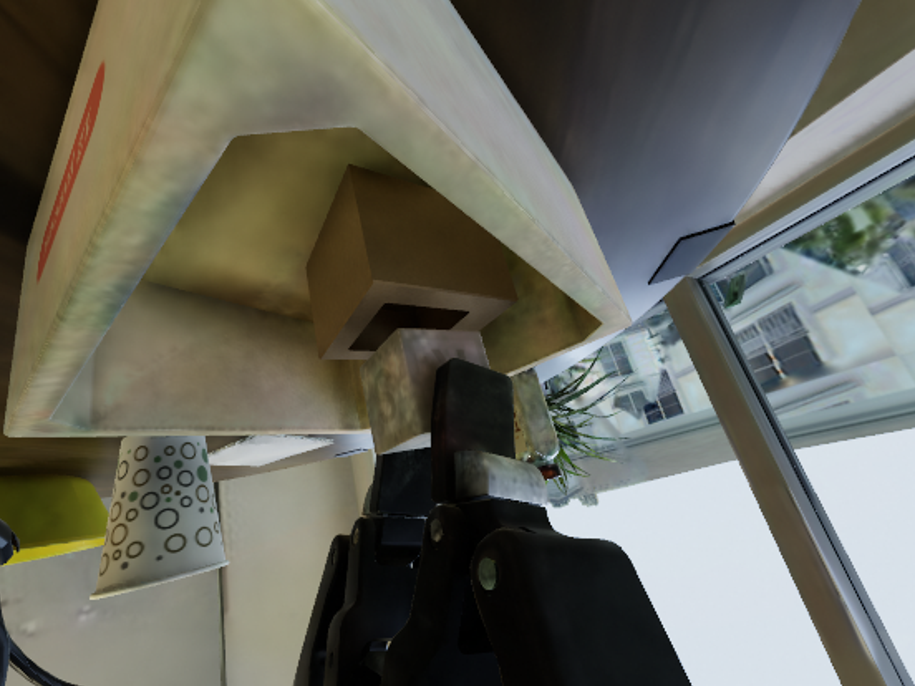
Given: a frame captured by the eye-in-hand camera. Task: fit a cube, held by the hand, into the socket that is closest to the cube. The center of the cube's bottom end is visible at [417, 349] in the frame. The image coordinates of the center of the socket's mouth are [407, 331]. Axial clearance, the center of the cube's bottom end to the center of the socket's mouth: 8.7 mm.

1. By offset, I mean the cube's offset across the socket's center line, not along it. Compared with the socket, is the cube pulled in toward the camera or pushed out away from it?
Pulled in
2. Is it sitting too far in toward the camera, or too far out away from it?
Too far in toward the camera
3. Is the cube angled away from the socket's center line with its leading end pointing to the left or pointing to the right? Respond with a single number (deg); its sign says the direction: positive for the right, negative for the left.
0
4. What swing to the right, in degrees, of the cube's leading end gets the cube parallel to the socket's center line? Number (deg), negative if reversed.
0
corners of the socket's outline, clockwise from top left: [384, 302], [471, 311], [423, 352], [347, 350]
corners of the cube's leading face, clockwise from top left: [396, 326], [480, 329], [432, 365], [358, 367]
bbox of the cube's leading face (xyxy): [358, 326, 480, 367]
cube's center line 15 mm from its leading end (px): [427, 392]
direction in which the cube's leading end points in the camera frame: [-0.22, -0.94, 0.27]
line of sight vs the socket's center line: 65 degrees
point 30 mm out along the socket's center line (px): [426, 415]
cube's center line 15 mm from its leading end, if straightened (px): [427, 392]
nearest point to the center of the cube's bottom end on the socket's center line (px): [412, 354]
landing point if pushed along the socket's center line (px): [412, 325]
